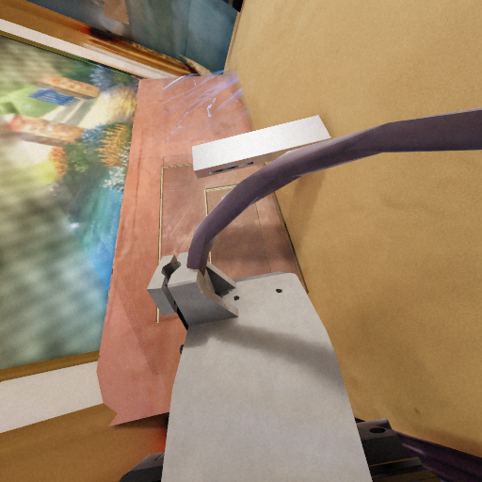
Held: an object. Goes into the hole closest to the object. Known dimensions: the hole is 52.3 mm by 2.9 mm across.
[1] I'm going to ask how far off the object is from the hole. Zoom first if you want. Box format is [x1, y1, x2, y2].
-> [140, 140, 330, 330]
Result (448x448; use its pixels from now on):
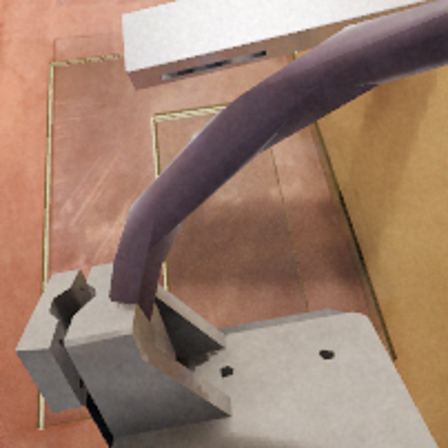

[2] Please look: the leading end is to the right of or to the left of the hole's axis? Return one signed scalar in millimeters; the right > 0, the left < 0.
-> -6.6

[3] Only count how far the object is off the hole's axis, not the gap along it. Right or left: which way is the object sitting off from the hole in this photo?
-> left

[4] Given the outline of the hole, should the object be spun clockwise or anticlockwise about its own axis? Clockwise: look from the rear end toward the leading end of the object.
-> Anticlockwise

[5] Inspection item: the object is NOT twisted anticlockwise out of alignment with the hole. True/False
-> True

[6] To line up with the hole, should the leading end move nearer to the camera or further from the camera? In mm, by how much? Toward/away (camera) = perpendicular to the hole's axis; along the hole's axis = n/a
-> Nearer, 1.8 mm

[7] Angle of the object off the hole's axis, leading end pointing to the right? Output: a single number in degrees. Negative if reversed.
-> 1

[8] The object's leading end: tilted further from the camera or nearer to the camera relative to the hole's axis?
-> Nearer

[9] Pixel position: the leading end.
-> (206, 106)

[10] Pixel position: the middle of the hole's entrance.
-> (213, 65)

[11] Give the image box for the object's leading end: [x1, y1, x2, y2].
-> [152, 95, 259, 116]

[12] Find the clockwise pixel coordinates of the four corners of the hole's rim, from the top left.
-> (160, 75), (265, 50), (266, 55), (162, 80)

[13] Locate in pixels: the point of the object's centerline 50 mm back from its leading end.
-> (220, 201)

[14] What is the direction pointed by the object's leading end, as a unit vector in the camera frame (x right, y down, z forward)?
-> [-0.15, -0.92, 0.37]

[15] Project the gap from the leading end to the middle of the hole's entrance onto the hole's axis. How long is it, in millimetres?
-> 22.4 mm

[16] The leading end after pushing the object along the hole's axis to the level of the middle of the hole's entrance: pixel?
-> (200, 70)

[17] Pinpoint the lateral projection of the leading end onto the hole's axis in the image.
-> (219, 101)

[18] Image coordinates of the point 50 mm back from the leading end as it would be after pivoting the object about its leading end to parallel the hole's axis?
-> (222, 199)
